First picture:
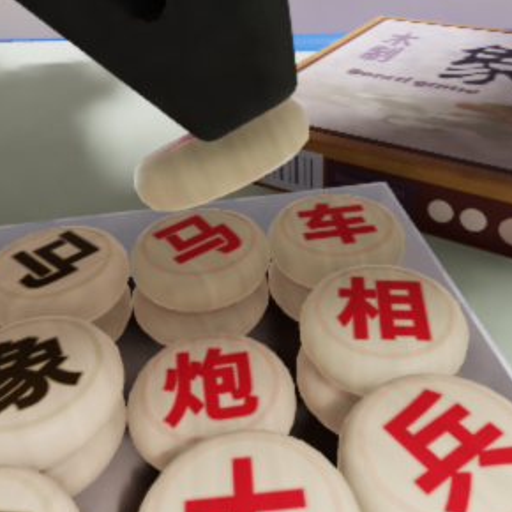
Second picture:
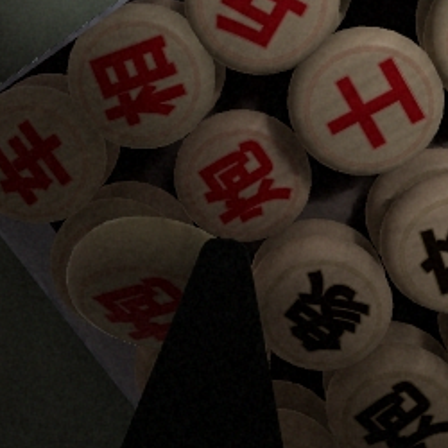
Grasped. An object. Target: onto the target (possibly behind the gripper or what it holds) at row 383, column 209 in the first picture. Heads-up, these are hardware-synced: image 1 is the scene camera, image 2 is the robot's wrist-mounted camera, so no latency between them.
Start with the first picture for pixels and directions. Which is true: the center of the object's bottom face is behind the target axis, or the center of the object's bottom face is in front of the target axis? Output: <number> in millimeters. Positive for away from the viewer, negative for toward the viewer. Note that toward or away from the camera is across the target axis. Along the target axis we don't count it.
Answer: 10.2

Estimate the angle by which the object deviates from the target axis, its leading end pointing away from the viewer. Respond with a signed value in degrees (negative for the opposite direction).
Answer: -20.1

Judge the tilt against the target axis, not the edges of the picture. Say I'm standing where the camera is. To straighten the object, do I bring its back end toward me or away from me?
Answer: Toward

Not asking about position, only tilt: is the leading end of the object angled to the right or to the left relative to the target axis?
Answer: right

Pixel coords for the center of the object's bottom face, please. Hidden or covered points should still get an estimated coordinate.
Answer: (233, 177)

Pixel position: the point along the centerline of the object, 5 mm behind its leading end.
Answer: (219, 146)

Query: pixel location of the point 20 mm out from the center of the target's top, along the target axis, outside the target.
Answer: (197, 283)

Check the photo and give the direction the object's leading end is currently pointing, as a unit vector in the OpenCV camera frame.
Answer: [0.41, 0.89, 0.20]

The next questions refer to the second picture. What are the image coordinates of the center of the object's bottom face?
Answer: (162, 262)

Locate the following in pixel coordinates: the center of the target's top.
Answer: (242, 184)

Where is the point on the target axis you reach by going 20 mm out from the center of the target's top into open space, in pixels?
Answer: (243, 232)

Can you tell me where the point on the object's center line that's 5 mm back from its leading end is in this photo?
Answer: (156, 292)

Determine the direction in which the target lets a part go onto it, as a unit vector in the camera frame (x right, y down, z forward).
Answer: [0.10, -0.21, 0.97]

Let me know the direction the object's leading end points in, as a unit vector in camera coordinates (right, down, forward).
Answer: [0.17, -0.63, 0.76]

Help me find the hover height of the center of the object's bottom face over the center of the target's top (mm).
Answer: 30.8

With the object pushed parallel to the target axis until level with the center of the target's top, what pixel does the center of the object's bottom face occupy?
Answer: (179, 182)

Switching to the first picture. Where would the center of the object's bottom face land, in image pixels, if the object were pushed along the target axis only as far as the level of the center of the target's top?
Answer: (245, 333)
